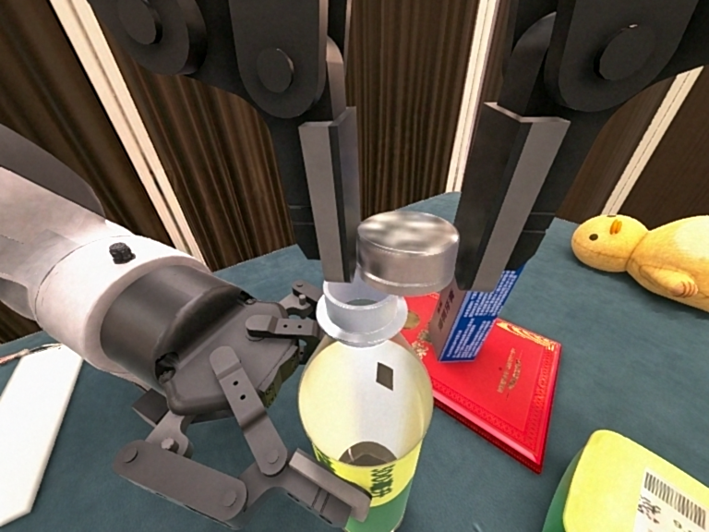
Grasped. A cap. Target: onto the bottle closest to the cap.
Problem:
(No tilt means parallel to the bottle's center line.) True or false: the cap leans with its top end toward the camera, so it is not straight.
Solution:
False
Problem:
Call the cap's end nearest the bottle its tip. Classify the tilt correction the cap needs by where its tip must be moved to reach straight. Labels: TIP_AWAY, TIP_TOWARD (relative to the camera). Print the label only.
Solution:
TIP_AWAY
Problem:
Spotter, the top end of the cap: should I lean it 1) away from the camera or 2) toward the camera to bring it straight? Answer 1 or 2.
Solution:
2
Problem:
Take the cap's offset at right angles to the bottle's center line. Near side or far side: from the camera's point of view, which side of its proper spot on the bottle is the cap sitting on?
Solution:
Near side
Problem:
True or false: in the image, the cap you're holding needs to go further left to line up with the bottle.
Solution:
True
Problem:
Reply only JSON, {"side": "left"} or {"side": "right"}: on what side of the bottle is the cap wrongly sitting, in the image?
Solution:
{"side": "right"}
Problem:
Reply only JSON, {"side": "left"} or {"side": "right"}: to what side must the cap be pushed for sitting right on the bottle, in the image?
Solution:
{"side": "left"}
